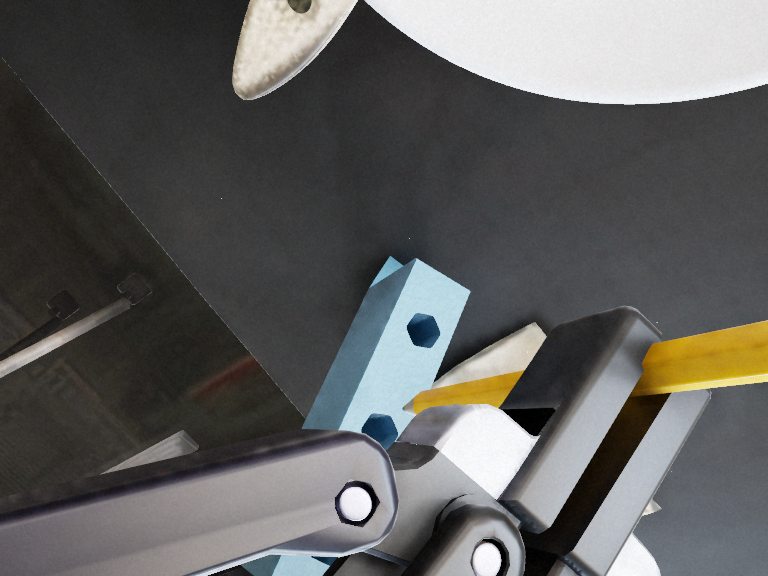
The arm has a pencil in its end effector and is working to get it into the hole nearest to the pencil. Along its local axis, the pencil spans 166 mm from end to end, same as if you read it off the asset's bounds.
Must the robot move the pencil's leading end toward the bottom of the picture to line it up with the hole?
yes
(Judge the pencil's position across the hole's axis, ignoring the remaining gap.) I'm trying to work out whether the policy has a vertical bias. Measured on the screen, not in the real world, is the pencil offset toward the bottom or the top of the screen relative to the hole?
Top
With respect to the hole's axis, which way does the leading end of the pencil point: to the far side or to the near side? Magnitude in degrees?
1 deg to the near side
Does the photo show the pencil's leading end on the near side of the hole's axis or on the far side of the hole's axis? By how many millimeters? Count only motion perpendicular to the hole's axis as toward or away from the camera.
0.5 mm to the near side
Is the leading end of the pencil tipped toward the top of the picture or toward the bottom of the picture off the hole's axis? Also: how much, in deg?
0 deg
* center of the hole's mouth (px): [379, 432]
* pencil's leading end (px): [403, 408]
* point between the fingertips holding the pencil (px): [627, 354]
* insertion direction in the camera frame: [-0.37, 0.23, 0.90]
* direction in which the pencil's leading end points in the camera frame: [-0.39, 0.23, 0.89]
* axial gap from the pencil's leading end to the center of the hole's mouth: 21.5 mm
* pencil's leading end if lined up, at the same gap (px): [408, 429]
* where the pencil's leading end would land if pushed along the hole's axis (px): [375, 413]
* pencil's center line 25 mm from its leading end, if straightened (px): [444, 402]
